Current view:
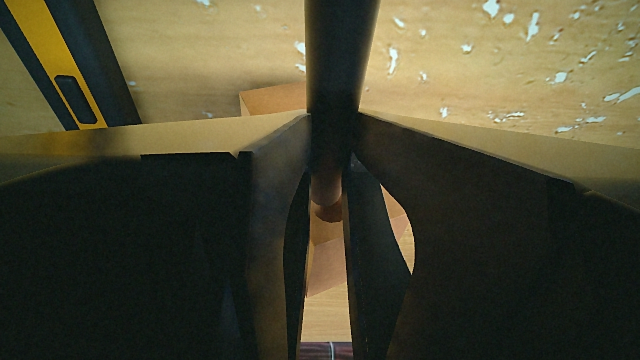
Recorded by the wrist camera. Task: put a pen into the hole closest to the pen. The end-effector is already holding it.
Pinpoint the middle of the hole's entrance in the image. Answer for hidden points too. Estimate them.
(331, 207)

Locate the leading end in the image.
(324, 192)

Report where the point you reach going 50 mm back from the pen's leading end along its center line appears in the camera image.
(333, 90)

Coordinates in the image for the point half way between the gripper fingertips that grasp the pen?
(328, 133)

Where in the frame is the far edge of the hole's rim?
(333, 192)

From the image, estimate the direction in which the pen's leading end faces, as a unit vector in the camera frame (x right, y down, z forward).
[-0.02, 0.43, 0.90]

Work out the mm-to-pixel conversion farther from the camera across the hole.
2.3

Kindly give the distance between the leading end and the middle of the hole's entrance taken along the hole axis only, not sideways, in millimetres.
5.4 mm

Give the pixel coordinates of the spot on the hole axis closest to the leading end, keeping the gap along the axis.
(332, 197)

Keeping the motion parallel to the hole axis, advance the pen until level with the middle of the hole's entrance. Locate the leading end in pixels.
(322, 202)

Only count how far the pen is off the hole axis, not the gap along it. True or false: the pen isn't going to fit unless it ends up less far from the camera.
True

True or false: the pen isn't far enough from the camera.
False

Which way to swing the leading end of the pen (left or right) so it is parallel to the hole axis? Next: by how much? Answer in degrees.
Left, 1°

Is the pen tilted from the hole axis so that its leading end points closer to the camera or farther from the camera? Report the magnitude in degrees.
Farther, 16°

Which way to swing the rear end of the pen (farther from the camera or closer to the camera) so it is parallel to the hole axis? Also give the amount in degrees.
Farther, 16°
